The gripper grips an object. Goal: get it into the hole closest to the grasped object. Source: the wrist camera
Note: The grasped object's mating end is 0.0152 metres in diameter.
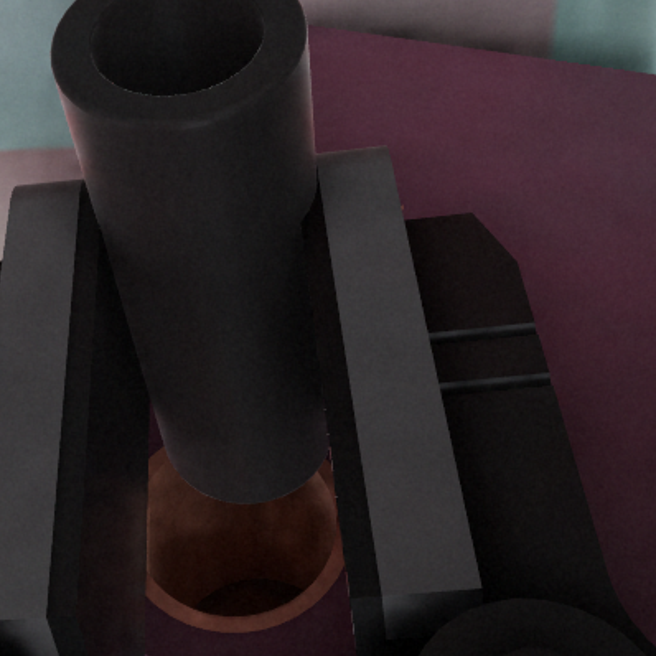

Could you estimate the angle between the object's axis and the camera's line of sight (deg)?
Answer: 33°
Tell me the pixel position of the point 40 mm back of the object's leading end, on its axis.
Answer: [185, 85]
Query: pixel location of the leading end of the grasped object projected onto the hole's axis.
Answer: [220, 445]
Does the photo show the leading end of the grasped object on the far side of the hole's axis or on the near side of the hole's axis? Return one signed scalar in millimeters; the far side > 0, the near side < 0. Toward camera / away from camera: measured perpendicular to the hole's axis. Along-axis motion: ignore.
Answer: +1
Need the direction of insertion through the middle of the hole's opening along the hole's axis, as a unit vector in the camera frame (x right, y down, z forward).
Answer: [0.17, 0.73, 0.66]
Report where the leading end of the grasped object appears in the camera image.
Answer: [248, 433]
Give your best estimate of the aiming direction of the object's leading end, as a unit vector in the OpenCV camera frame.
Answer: [0.18, 0.73, 0.66]
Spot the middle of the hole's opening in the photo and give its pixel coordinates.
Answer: [234, 521]
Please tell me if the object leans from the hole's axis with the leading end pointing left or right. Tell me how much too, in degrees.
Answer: Right, 1°
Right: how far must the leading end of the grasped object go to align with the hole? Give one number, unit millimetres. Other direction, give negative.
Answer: -2
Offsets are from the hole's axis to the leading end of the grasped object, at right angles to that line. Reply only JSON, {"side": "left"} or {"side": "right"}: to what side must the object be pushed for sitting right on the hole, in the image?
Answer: {"side": "left"}
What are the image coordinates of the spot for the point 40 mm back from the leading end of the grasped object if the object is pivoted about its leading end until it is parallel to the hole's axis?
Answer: [192, 80]
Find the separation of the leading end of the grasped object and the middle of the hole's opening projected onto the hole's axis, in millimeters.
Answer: 12 mm
